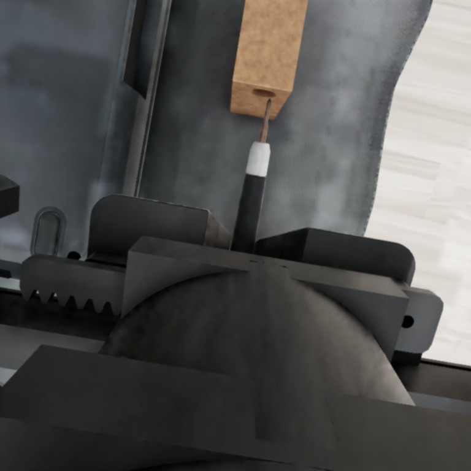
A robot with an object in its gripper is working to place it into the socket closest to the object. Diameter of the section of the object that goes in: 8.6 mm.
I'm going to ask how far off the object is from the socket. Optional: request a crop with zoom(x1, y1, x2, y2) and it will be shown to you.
zoom(210, 60, 320, 170)
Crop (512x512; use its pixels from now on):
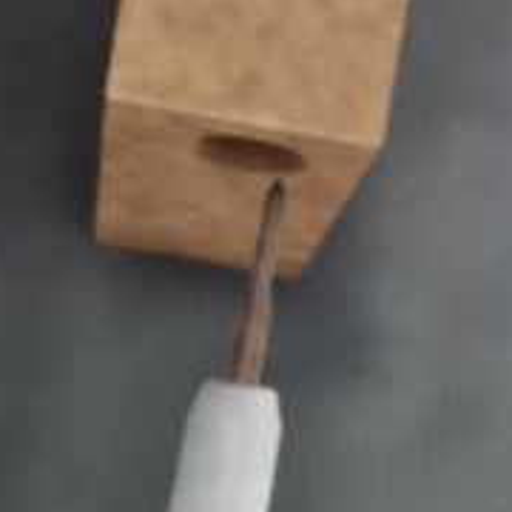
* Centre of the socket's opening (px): (246, 154)
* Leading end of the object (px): (280, 170)
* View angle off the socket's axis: 75°
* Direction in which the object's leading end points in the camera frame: [0.17, -0.95, -0.25]
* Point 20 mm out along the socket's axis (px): (204, 408)
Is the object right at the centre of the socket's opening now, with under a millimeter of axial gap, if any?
Yes
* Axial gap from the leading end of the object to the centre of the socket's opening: 0.1 mm
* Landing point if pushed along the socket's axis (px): (280, 168)
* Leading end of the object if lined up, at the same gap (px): (246, 156)
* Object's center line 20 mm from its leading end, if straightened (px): (238, 419)
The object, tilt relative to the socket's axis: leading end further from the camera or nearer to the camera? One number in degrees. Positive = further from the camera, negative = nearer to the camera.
-10
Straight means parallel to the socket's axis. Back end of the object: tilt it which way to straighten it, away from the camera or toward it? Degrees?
Toward the camera, 10°
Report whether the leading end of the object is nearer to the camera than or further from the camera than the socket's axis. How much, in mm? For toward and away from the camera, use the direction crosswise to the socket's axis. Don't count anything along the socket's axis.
Further, 2.5 mm
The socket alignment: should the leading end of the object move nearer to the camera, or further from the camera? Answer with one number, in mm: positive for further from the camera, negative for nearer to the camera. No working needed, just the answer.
-2.5
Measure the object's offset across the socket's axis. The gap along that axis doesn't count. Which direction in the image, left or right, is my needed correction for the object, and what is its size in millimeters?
Left, 2.8 mm
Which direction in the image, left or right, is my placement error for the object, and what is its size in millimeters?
Right, 2.8 mm
